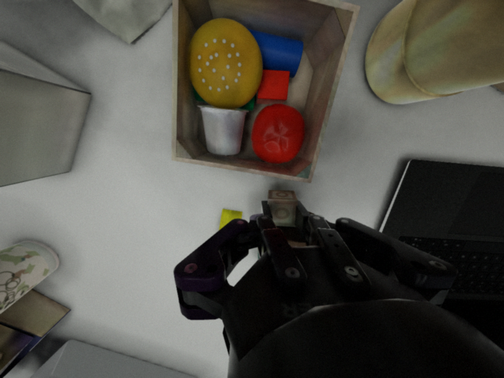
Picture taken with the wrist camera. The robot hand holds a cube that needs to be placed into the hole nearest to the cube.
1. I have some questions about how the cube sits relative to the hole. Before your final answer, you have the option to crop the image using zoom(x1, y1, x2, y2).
zoom(240, 170, 340, 270)
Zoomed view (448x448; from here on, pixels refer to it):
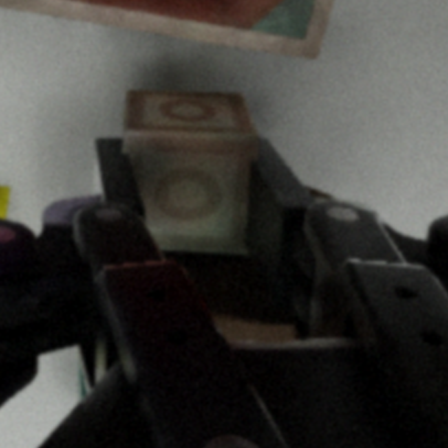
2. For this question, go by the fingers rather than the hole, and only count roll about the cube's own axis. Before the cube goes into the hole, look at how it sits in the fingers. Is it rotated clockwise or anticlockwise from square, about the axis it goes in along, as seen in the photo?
It's rotated clockwise from square.
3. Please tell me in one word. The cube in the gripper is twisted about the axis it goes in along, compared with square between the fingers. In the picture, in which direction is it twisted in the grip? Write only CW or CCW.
CW
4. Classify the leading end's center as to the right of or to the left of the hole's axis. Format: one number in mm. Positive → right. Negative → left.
-14.4
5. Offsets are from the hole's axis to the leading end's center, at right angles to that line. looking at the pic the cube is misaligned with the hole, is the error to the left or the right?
to the left
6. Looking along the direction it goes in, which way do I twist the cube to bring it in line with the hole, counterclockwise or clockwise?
Twist it 7° counterclockwise.
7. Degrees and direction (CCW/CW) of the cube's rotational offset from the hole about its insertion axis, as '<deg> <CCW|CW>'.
7 CW
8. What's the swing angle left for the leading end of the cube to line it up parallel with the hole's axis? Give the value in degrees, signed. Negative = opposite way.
0
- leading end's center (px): [181, 221]
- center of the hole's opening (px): [241, 231]
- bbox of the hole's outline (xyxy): [169, 202, 324, 266]
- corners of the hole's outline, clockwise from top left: [169, 202], [284, 202], [324, 266], [190, 266]
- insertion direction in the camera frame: [0.00, 0.95, 0.32]
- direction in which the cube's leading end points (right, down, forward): [0.01, 0.95, 0.32]
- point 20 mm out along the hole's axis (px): [247, 157]
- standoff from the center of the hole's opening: 2.4 mm
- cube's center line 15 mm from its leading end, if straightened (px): [184, 165]
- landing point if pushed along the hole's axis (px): [180, 229]
